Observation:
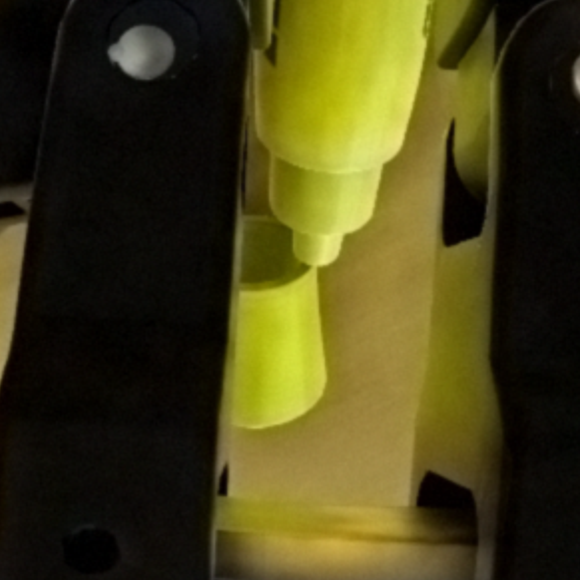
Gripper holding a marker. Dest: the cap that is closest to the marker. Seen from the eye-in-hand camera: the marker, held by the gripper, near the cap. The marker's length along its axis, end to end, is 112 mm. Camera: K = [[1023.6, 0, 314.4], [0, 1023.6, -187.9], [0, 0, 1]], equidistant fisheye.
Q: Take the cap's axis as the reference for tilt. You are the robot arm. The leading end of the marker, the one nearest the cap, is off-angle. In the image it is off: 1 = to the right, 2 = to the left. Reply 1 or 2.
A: 2

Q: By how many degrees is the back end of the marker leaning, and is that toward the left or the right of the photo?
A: 4.2°, toward the right.

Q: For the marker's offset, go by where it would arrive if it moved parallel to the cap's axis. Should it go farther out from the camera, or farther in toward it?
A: Farther out from the camera, 3.6 mm.

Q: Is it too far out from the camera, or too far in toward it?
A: Too far in toward the camera, 3.6 mm.

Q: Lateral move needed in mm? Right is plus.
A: -7.4 mm

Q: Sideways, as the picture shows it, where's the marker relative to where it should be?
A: Too far right

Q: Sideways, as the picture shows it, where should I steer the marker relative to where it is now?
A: Further left

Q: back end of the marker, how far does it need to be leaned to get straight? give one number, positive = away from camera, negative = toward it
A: +2.5°

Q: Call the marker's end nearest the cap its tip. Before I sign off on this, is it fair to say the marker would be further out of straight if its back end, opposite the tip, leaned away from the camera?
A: No

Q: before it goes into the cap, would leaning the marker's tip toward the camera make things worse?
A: no
